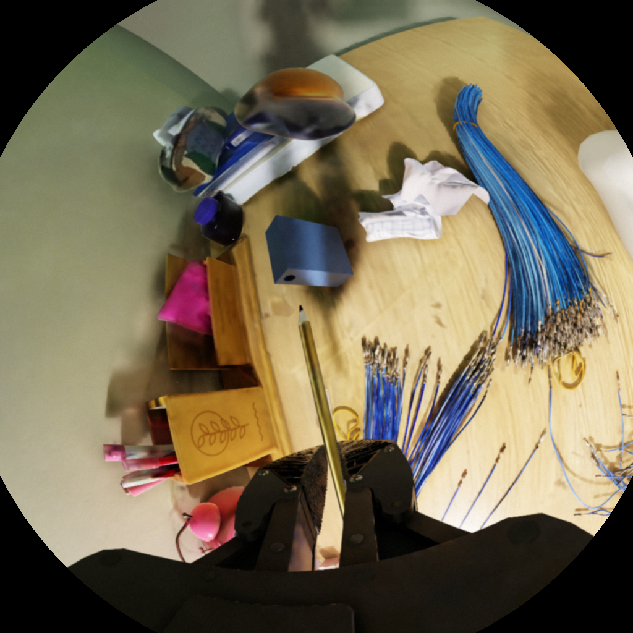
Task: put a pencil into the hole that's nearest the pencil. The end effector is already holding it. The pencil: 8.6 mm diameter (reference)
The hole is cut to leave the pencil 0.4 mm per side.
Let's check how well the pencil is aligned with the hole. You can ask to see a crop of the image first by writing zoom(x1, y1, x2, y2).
zoom(230, 240, 350, 360)
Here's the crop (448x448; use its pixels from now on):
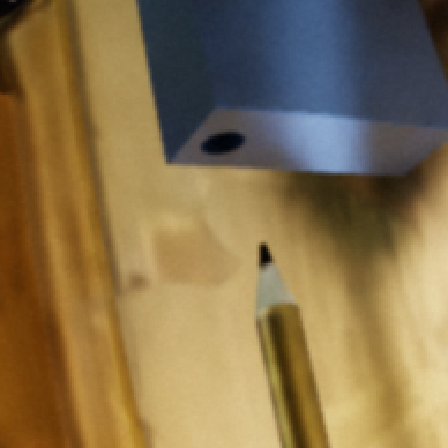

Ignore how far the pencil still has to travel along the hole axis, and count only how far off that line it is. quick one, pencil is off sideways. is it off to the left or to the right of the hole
to the right

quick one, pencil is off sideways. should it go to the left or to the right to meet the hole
to the left

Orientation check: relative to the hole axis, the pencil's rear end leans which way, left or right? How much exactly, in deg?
1° left

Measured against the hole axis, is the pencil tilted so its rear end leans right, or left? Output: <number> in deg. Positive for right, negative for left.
-1

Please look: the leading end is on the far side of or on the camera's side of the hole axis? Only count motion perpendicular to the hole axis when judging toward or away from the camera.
Camera's side

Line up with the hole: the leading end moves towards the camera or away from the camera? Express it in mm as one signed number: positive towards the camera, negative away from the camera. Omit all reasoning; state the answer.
-6.0
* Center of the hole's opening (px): (223, 143)
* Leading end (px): (262, 242)
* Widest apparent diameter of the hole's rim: 45 px
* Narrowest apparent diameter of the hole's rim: 20 px
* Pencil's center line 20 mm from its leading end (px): (282, 339)
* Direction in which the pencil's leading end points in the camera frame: [-0.21, -0.91, 0.36]
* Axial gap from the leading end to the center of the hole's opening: 25.7 mm
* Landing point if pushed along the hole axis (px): (235, 126)
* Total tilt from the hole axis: 5°
